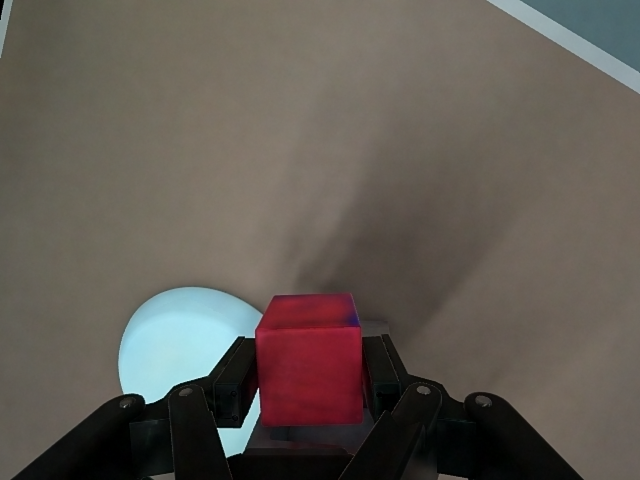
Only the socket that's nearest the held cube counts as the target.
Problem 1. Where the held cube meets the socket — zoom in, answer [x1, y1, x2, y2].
[150, 210, 420, 480]
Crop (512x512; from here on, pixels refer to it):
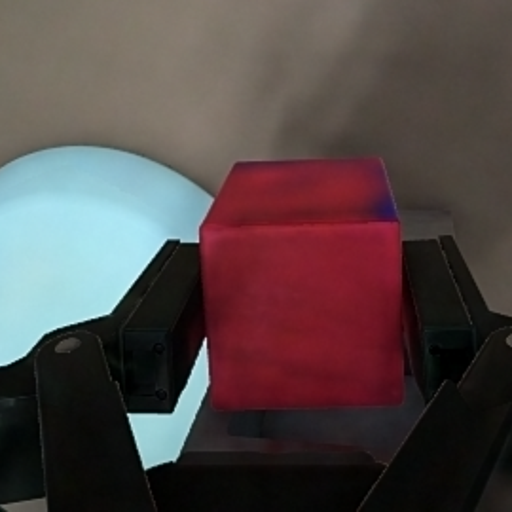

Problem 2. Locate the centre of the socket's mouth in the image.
(338, 362)

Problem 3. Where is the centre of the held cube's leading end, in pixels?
(311, 347)

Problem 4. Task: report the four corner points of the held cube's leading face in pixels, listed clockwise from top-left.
(242, 301), (386, 297), (405, 409), (210, 414)

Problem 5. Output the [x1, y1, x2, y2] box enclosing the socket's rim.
[224, 299, 433, 452]

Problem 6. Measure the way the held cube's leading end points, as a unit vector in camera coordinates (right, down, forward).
[0.04, 0.99, 0.13]

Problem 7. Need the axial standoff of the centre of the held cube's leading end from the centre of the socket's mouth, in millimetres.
5.2 mm

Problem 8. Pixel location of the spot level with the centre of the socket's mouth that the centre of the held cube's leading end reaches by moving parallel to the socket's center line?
(312, 362)

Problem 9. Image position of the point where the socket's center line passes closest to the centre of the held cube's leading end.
(337, 347)

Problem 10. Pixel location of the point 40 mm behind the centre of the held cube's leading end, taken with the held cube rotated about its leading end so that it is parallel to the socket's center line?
(302, 224)

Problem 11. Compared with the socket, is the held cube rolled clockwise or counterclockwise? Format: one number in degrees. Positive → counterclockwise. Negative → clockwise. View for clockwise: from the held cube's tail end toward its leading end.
7

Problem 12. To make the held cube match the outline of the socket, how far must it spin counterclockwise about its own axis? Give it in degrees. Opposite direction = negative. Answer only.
-7

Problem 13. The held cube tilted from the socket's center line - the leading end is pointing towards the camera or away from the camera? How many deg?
Towards, 5°

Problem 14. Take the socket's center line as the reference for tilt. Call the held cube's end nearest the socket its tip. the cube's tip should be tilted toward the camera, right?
no

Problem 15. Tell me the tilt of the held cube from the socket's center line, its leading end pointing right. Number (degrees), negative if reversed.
-1

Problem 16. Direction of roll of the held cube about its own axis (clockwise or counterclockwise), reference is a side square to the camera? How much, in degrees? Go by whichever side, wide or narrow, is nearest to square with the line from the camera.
Clockwise, 4°

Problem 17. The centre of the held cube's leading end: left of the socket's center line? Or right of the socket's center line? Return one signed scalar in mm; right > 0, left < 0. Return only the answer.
-7.8
